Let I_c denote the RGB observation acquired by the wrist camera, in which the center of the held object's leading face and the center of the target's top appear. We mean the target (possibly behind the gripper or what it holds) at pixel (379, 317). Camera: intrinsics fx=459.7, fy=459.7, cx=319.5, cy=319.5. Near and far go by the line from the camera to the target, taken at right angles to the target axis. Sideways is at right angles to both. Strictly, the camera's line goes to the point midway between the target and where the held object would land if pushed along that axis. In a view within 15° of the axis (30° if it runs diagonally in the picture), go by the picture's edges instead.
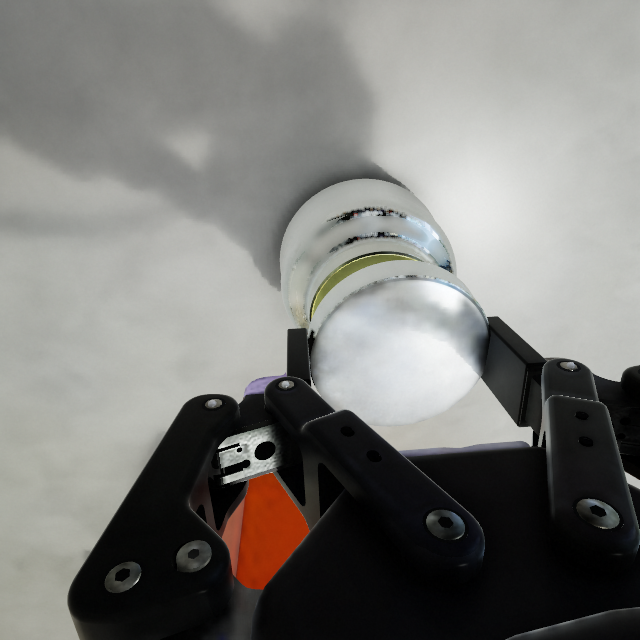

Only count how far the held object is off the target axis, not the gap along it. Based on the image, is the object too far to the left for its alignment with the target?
No

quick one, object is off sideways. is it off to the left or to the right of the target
to the right

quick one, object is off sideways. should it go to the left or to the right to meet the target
to the left

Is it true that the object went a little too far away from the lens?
No
